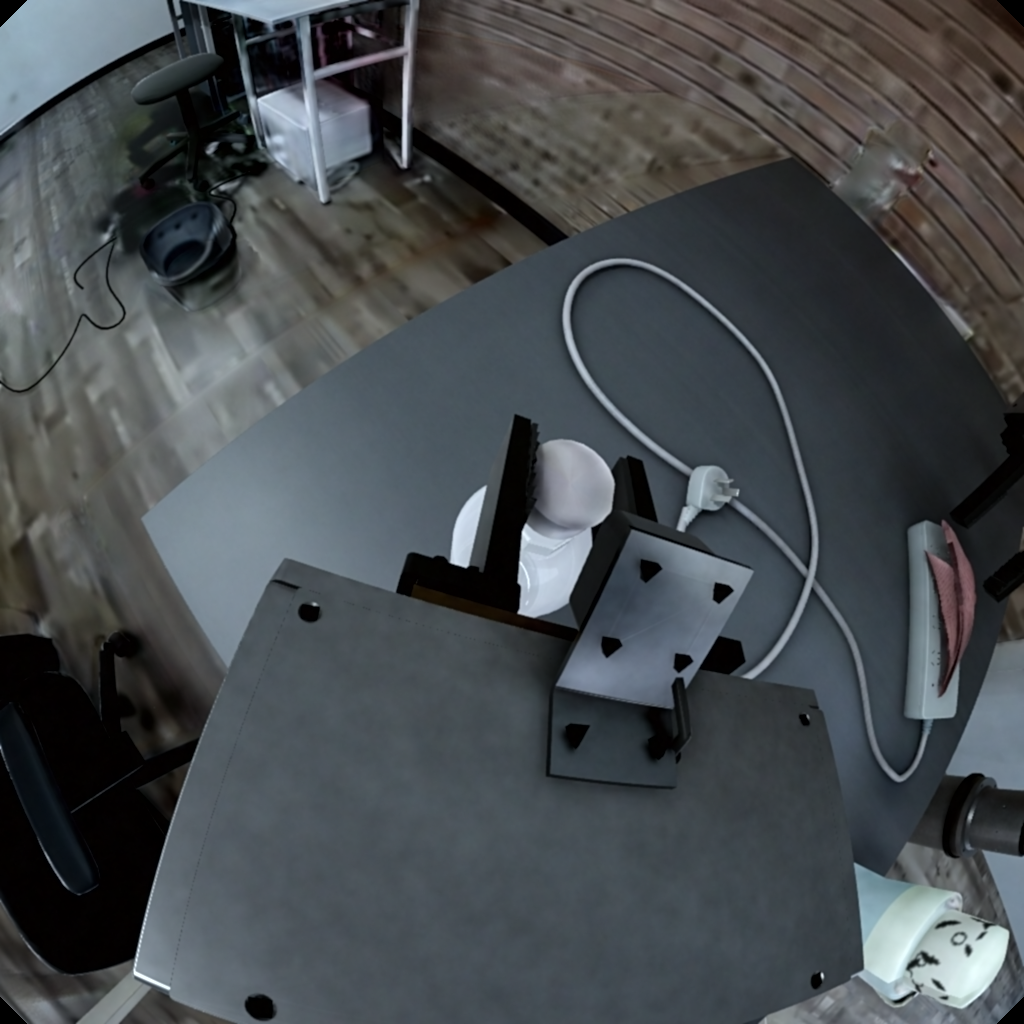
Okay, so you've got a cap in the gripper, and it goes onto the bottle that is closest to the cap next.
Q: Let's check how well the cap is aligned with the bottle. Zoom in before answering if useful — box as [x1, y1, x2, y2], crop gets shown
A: [450, 410, 620, 580]
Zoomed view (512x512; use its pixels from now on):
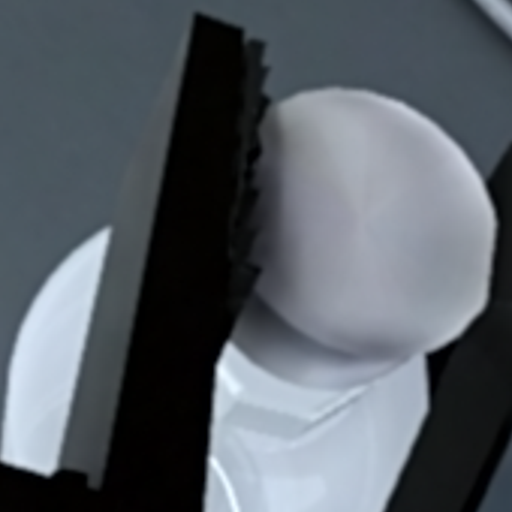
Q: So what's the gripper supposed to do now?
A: Tilt the cap's tail end 8° left and 5° down in the image, pivoting on its leading end. Move the cap 1.7 mm left and 5.0 mm down in the image. Then guide it straight on.
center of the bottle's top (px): [295, 319]
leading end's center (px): [316, 272]
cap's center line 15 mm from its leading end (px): [361, 223]
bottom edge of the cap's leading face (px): [323, 391]
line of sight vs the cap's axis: 31°
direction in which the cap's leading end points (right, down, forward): [-0.28, 0.36, 0.89]
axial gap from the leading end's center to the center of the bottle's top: 4.8 mm
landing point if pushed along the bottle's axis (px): [307, 283]
